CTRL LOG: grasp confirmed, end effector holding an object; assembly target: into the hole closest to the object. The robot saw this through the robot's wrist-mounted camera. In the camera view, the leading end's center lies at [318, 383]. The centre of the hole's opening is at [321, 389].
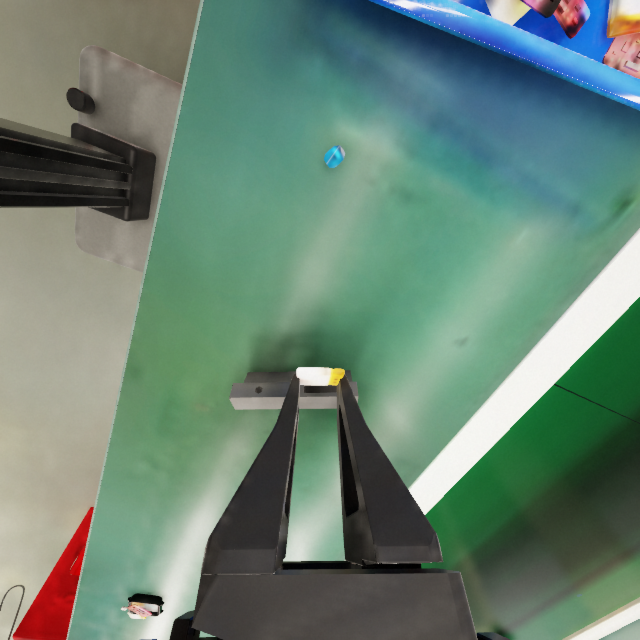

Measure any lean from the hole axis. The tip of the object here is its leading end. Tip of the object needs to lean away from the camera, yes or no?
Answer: No
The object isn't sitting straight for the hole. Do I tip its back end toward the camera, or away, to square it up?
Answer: Away
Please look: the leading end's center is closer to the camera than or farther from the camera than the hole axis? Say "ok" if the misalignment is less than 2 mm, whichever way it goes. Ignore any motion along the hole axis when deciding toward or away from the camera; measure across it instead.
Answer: Closer
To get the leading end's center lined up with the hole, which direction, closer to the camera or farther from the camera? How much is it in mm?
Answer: Farther, 14.3 mm
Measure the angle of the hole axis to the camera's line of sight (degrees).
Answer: 30 degrees
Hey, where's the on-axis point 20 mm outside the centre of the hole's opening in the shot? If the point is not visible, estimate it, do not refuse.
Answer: [321, 372]
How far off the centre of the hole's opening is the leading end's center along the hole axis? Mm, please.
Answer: 31.5 mm
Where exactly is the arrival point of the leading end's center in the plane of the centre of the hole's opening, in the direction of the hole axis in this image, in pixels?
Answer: [319, 409]
